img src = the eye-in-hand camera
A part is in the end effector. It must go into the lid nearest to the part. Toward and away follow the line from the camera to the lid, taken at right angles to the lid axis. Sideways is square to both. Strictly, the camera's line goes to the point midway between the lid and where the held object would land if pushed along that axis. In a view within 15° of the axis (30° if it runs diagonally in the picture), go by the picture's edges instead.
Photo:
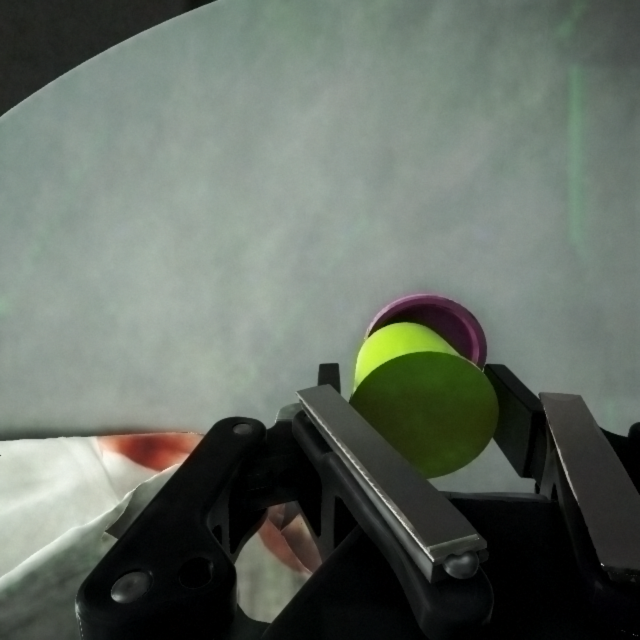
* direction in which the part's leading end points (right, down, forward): [0.00, -0.28, 0.96]
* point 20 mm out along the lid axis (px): (432, 366)
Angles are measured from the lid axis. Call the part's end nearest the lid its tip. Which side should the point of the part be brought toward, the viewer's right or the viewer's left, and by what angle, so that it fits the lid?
The viewer's right, 2°
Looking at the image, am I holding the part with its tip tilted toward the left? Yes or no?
Yes
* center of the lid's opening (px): (424, 352)
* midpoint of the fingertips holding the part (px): (406, 385)
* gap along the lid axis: 3.3 mm
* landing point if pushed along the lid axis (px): (401, 360)
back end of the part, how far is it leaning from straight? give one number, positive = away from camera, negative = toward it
+7°
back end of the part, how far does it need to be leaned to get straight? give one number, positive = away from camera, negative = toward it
-7°
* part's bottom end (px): (402, 362)
